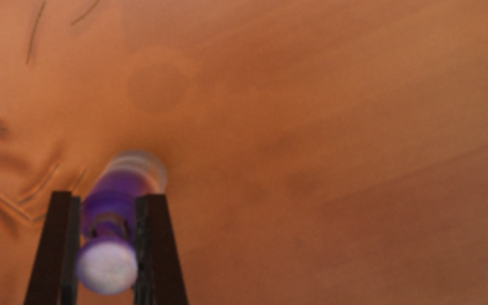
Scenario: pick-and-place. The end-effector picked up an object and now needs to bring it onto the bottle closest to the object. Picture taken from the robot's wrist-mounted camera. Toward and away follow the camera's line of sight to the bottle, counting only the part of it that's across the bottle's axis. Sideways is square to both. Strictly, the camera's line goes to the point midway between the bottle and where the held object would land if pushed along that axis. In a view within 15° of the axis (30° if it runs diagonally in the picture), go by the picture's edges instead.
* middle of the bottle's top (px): [107, 235]
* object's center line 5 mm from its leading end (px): [107, 268]
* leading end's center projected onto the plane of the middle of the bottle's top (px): [120, 228]

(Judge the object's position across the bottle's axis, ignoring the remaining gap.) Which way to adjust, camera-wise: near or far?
Far.

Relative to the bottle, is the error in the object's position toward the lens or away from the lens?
Toward the lens

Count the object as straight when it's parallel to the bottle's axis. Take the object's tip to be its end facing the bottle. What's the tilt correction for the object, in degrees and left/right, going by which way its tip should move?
11° right

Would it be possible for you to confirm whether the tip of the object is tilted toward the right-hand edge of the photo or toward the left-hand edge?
It is tilted toward the left-hand edge.
